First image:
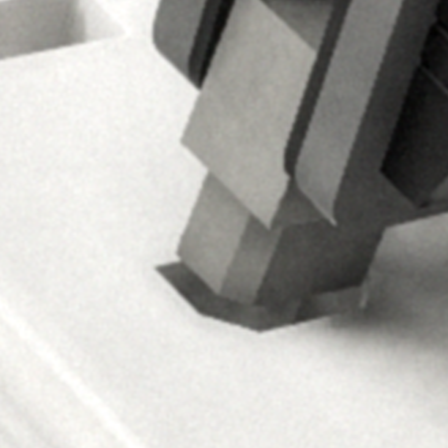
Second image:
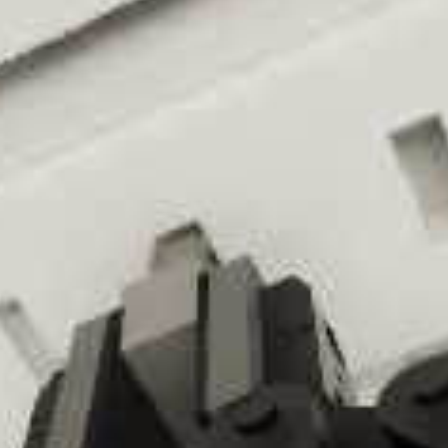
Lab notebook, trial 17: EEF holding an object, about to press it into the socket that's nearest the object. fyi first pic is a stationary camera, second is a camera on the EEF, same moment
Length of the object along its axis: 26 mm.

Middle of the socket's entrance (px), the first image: x=276, y=280
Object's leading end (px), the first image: x=277, y=267
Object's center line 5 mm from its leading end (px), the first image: x=297, y=219
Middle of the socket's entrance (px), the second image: x=194, y=285
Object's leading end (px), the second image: x=196, y=288
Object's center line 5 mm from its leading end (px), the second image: x=196, y=306
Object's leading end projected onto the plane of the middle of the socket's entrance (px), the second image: x=196, y=284
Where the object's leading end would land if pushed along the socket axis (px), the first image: x=273, y=278
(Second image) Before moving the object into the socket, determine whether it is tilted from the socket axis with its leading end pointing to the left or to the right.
Left
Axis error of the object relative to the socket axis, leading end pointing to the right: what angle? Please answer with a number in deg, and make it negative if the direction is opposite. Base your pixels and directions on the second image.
-2
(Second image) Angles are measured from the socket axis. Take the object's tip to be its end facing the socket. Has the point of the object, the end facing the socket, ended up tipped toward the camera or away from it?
Toward the camera
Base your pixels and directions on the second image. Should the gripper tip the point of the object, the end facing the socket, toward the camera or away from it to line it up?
Away from it
